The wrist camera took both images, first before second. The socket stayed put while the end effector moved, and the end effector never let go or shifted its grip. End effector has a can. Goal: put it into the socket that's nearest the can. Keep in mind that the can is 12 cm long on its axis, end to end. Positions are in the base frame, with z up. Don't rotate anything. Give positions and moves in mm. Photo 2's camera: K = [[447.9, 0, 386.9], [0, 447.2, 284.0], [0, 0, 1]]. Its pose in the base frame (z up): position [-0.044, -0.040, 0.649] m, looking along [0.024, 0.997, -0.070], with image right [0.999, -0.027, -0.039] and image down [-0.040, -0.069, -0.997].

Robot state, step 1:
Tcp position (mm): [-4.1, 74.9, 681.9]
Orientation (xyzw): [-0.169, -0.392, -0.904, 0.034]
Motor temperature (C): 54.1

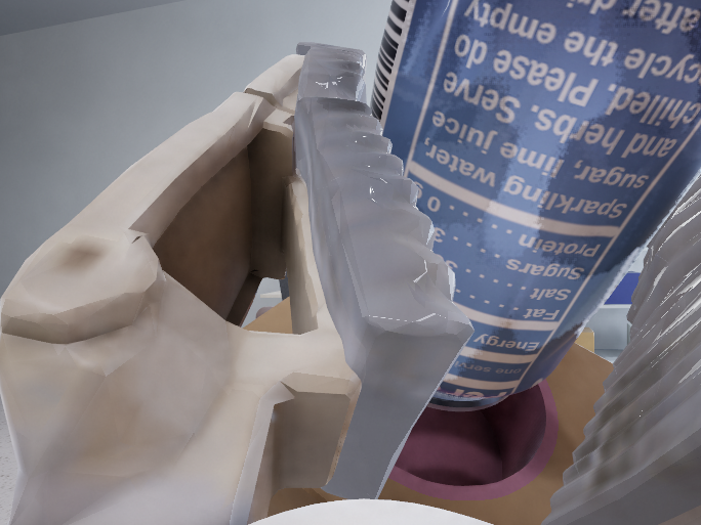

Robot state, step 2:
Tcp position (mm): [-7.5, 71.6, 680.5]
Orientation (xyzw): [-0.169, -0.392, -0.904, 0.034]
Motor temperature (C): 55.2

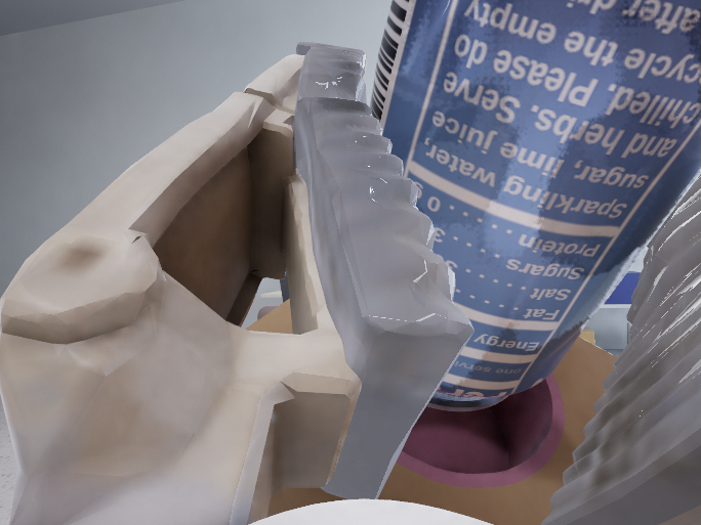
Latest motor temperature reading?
55.2 C
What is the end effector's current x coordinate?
-7.5
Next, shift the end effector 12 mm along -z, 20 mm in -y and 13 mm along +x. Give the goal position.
[5.5, 51.6, 668.5]
